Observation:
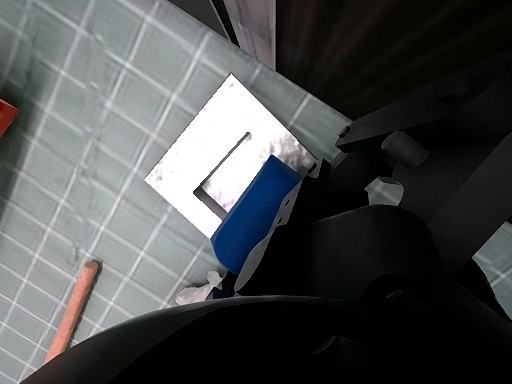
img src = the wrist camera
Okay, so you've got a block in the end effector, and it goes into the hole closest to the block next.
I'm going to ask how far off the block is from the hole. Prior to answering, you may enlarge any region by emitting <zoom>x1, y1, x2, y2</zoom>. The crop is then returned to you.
<zoom>80, 90, 350, 360</zoom>
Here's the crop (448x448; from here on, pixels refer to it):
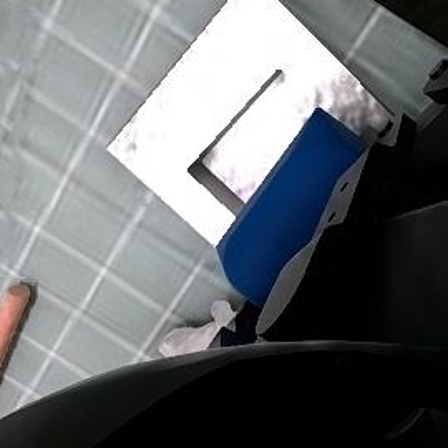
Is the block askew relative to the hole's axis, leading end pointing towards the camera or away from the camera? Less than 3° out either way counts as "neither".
neither
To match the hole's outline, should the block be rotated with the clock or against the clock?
with
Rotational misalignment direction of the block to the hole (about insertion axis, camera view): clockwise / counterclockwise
counterclockwise
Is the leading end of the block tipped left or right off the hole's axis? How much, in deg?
0.0°
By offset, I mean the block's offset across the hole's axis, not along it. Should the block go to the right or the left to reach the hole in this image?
The left
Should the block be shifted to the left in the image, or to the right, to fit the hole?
It should be shifted to the left.
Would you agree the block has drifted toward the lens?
No
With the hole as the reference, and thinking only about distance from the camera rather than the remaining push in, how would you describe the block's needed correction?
Closer to the camera
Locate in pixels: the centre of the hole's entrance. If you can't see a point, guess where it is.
[281, 170]
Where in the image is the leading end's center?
[331, 204]
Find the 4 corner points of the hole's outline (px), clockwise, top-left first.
[278, 66], [383, 170], [284, 262], [185, 170]
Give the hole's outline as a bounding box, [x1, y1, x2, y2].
[185, 66, 383, 262]
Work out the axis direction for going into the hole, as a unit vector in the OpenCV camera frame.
[0.09, -0.21, 0.97]
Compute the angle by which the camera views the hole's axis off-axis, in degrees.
14.2°
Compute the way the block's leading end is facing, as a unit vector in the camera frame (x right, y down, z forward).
[0.09, -0.21, 0.97]
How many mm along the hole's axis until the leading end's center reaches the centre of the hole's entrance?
Can't tell exactly from nearly end-on: roughly 0 to 8 mm. A look from the side would settle it.
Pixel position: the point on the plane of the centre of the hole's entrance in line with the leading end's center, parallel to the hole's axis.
[331, 200]
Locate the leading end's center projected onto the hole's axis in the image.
[280, 172]
